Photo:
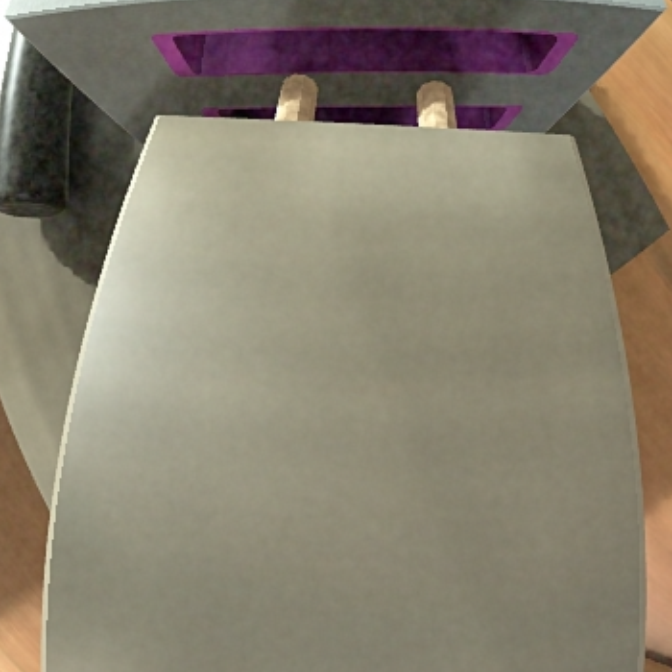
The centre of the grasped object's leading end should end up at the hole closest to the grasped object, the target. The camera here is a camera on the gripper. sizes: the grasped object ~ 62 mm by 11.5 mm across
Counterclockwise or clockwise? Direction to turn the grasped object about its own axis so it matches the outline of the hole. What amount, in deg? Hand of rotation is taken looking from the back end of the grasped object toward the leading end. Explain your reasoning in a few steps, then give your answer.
Across its leading end, its midline runs from [282, 84] to [452, 92]
Matched to the hole, that would run from [282, 84] to [452, 92]
So it's rolled about 0°
Final answer: 0°

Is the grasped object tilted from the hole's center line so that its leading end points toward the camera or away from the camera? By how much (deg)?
Away, 20°

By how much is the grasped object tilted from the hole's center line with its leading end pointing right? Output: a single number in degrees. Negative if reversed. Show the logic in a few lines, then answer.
Leading end at [367, 88]
50 mm back along its center line: [354, 416]
If it were straight, that would be at [375, 410]
The difference has a component of 17.9 px left
At about 7.95 px/mm, that's 17.9 / 7.95 = 2.3 mm
Its back end leans asin(2.3 / 50) = 3° that way, so its leading end points right
Final answer: +3

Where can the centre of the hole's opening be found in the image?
[367, 51]

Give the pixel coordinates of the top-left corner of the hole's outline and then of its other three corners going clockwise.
[170, 35], [561, 34], [534, 72], [194, 74]

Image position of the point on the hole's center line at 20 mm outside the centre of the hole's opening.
[370, 165]

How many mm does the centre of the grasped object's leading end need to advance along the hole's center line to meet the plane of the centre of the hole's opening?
6.8 mm

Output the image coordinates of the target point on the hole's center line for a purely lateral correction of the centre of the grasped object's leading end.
[368, 88]
